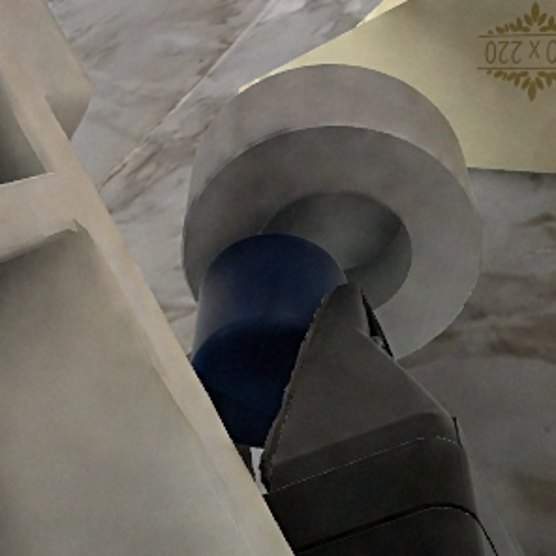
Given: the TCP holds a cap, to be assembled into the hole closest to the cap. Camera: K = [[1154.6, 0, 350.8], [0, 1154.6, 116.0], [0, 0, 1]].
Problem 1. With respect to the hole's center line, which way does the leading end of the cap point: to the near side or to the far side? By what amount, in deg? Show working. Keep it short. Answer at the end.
If it were straight, the cap would be seen about 36° from end-on
It's seen about 35° from end-on
Its tail end leans 36 - 35 = 1° to the near side, so its leading end points to the far side
Answer: far side, 1 degree

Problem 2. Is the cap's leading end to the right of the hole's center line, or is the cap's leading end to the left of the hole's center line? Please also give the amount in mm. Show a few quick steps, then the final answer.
Leading end at [274, 295], hole at [333, 256]
Gap along the axis ≈ 0.9 mm
Pushed straight in, it lands at [274, 292]
Its miss has a component of 59.4 px left
Scale that way ≈ 5.72 px/mm
Offset = 59.4 / 5.72 = 10.4 mm
Answer: left, 10.4 mm

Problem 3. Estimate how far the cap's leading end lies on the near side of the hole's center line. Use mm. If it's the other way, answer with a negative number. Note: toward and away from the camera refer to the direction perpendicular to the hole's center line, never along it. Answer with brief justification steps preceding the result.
Leading end at [274, 295], hole at [333, 256]
Gap along the axis ≈ 0.9 mm
Pushed straight in, it lands at [274, 292]
Its miss has a component of 34.5 px to the far side
Scale that way ≈ 4.7 px/mm
Offset = 34.5 / 4.7 = 7.3 mm
Answer: -7.3

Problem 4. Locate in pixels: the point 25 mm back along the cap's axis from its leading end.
[270, 388]

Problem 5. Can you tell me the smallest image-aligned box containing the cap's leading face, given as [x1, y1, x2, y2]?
[199, 232, 348, 355]

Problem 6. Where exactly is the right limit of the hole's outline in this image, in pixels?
[412, 255]

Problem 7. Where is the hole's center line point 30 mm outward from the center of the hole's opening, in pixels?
[339, 370]

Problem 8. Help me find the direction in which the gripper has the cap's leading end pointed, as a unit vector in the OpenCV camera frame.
[-0.04, -0.44, 0.90]

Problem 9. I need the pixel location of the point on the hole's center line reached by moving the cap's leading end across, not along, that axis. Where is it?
[333, 259]
